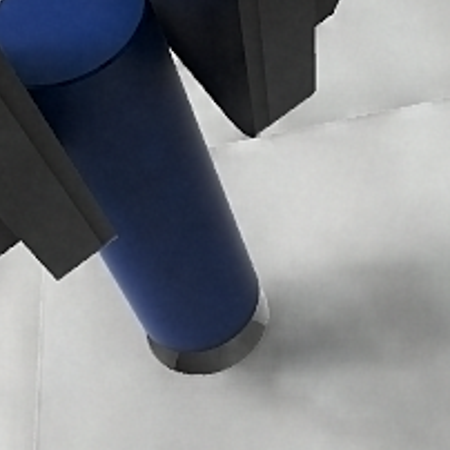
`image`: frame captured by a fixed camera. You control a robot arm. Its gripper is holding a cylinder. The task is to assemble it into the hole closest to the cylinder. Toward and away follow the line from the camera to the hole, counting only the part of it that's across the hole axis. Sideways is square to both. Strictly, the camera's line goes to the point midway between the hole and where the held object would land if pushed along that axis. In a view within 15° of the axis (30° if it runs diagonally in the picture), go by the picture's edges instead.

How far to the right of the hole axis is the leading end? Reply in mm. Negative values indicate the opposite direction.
0

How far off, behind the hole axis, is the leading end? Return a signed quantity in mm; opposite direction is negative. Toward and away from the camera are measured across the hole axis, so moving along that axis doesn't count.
-3

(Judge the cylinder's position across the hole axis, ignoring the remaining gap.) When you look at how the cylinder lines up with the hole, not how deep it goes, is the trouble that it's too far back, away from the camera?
No

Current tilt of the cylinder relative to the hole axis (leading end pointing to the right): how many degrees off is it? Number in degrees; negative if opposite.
0.0

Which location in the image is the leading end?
[199, 299]

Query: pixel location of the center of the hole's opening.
[206, 319]

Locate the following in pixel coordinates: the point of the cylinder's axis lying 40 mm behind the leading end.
[95, 87]

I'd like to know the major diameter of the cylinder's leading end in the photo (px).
125 px

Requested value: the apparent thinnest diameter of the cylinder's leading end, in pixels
102 px

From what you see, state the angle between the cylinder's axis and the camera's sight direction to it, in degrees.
35.0°

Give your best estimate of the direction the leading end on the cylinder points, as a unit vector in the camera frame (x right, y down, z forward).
[0.26, 0.49, 0.83]

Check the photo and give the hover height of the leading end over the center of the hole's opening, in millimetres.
9 mm

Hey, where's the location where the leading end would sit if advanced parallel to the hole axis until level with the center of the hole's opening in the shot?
[217, 336]

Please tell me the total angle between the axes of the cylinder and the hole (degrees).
0.6°
